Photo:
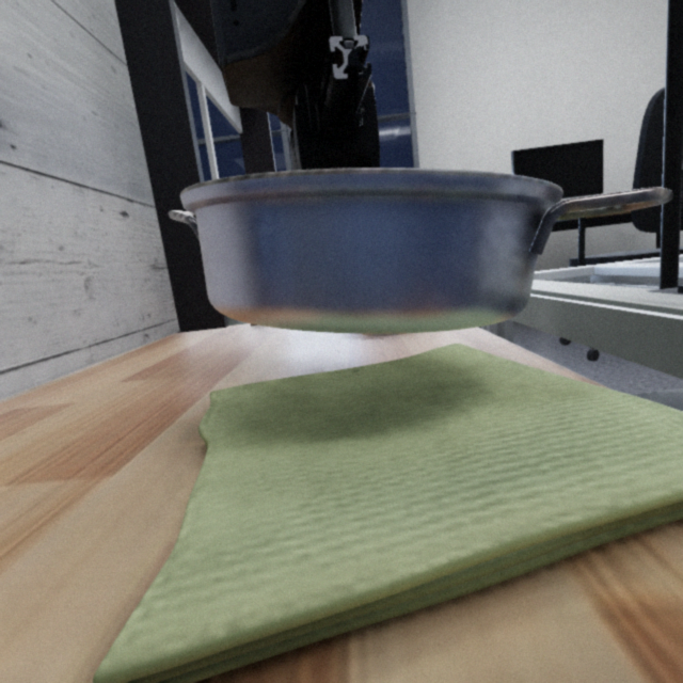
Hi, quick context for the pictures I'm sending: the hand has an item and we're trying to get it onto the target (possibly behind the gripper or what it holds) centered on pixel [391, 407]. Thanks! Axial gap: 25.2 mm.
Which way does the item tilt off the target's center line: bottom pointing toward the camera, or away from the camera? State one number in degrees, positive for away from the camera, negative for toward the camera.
1.9
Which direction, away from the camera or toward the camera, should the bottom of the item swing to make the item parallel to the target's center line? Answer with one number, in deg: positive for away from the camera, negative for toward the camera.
-1.9
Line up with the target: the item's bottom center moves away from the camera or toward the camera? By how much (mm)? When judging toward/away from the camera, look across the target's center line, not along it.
19 mm toward
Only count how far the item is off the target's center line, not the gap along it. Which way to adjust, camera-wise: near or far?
Near.
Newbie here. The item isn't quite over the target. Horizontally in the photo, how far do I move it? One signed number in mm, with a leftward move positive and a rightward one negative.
-5 mm
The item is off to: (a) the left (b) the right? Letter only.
a
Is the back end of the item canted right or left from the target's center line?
right
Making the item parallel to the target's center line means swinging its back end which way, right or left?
left
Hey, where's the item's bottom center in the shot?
(364, 306)
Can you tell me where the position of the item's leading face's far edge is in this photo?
(365, 292)
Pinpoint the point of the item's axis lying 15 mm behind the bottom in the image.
(365, 255)
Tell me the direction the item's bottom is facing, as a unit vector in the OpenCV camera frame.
[0.00, 0.97, 0.22]
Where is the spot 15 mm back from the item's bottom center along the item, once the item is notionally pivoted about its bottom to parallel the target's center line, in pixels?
(359, 255)
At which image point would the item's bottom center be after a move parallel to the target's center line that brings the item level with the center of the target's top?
(373, 387)
